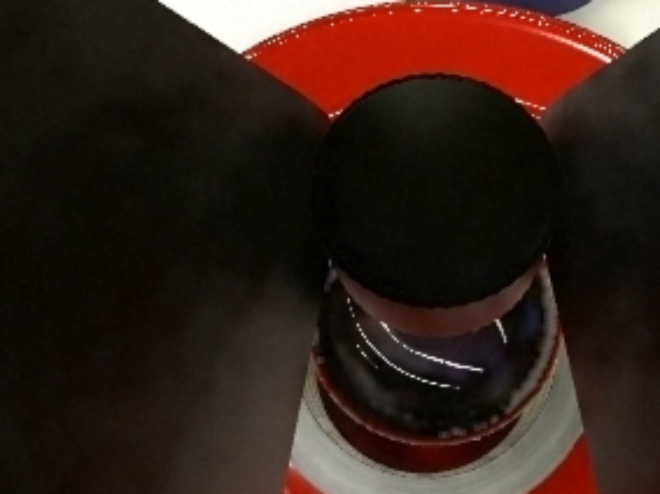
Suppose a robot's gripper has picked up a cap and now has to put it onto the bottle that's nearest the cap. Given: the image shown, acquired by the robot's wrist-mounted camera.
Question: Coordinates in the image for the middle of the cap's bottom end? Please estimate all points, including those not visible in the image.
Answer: (436, 234)
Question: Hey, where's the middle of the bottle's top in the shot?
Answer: (435, 286)
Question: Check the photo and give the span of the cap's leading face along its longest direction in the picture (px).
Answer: 213 px
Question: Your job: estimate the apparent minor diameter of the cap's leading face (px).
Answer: 200 px
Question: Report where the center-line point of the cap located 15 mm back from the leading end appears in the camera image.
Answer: (436, 196)
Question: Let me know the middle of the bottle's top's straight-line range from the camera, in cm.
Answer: 14.6 cm
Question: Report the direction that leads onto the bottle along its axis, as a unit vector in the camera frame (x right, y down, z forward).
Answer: [0.03, 0.39, 0.92]
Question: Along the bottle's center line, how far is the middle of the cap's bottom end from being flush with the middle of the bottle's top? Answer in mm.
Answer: Can't tell exactly from nearly end-on: probably 42 to 57 mm. A side view would help.
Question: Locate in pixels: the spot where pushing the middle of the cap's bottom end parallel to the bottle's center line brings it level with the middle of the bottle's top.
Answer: (433, 301)
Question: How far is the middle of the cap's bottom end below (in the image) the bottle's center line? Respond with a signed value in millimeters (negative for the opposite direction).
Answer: 2.7
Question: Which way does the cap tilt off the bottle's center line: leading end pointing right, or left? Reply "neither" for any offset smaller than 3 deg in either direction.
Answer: neither
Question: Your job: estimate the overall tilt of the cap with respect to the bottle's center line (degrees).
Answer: 1 deg
